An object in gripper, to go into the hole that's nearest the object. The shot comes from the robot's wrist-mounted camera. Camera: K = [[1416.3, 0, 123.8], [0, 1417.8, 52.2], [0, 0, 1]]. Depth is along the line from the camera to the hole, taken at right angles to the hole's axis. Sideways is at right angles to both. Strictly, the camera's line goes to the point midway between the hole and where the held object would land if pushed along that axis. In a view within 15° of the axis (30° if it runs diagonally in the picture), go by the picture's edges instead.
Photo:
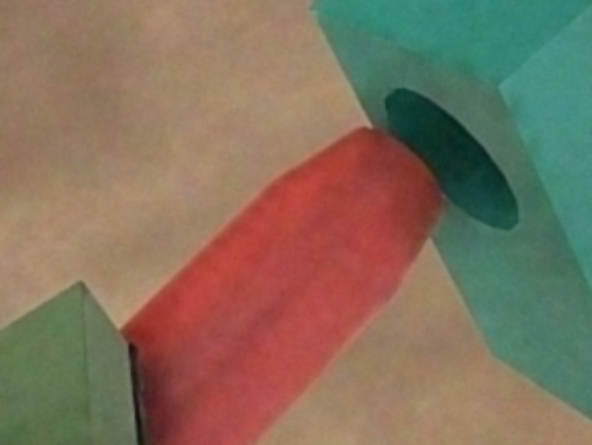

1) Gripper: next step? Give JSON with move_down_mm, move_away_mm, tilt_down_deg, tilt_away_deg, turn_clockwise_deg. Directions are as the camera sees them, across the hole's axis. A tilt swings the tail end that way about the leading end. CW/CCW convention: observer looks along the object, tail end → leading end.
{"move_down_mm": 2.4, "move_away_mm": -8.0, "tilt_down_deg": -4, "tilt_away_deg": 8, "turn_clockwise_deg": 0}
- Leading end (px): (395, 173)
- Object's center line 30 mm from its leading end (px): (187, 388)
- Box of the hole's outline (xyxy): [385, 87, 518, 230]
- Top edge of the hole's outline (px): (387, 90)
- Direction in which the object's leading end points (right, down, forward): [0.70, -0.62, 0.37]
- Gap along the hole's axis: 2 mm
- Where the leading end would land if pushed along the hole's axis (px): (411, 158)
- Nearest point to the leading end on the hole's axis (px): (432, 174)
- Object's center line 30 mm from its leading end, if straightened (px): (164, 375)
